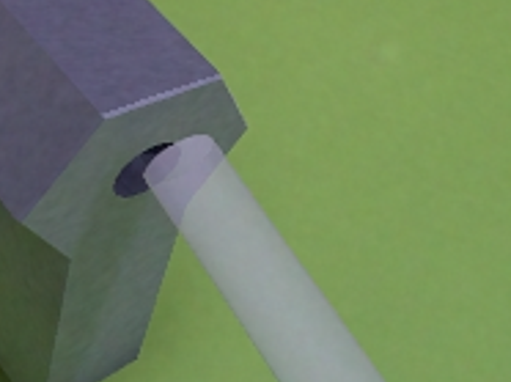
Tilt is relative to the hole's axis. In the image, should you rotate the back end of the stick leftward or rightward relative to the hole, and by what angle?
Rightward, 6°
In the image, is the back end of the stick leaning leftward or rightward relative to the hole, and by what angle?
Leftward, 6°
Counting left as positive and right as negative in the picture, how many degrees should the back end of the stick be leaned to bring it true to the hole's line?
-6°
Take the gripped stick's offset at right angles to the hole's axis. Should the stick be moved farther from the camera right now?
Yes
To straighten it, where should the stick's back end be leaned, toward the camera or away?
It should be leaned toward the camera.
